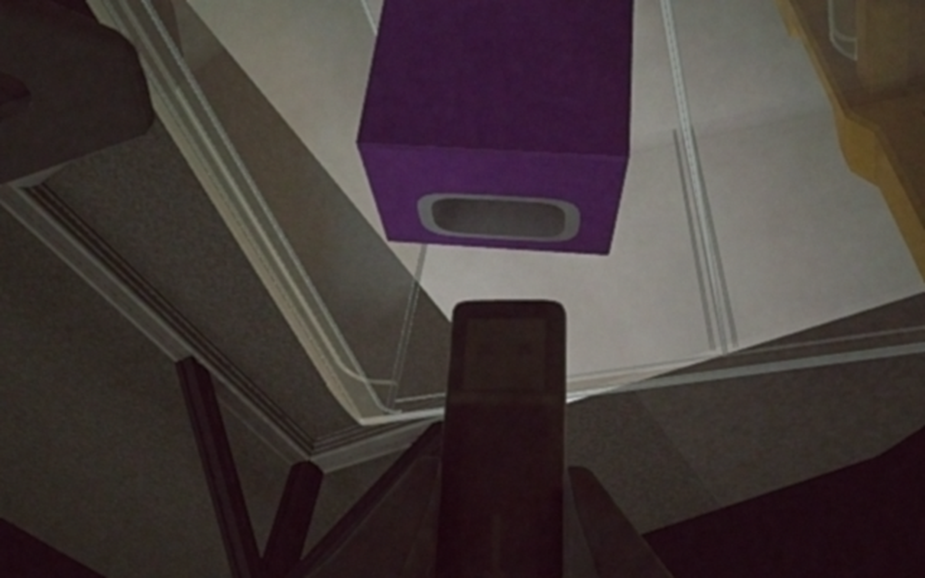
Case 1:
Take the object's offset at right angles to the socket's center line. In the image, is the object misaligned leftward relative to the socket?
No
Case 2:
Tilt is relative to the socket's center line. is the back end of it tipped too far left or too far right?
right
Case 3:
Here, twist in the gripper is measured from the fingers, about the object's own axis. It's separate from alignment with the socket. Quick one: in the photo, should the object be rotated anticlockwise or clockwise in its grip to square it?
It should be rotated clockwise in its grip.
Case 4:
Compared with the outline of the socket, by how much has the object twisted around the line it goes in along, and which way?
Anticlockwise, 3.7°.
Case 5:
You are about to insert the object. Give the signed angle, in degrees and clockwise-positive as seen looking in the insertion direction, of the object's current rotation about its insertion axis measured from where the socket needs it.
-3.7°
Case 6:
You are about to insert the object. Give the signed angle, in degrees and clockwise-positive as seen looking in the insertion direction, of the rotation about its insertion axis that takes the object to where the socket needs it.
+3.7°
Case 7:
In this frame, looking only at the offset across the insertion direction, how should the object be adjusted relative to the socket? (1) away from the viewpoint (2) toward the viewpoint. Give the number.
2
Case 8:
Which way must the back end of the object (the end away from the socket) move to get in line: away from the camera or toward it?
Away from the camera
